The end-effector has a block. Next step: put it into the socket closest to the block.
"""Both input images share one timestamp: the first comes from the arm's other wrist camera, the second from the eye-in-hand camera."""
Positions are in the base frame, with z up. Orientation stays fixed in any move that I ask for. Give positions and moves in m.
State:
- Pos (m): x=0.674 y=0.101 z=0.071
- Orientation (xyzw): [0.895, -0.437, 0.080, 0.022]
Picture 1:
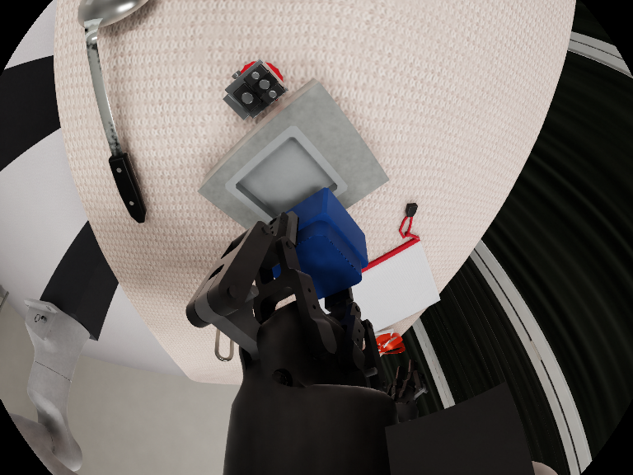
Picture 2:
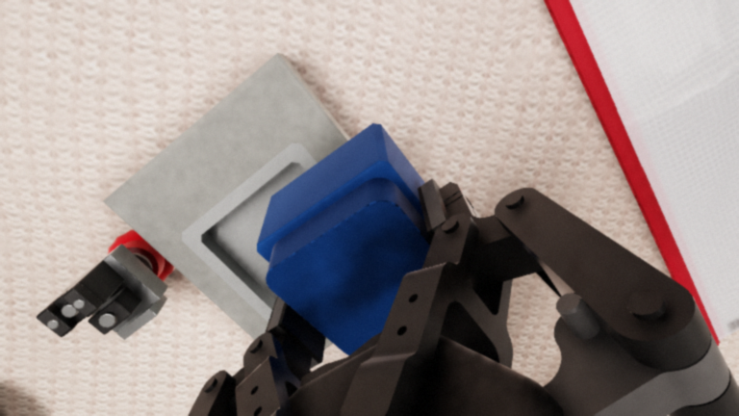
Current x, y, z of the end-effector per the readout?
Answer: x=0.674 y=0.101 z=0.071

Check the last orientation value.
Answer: [0.895, -0.437, 0.080, 0.022]

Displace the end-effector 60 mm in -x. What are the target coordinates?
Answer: x=0.614 y=0.101 z=0.071
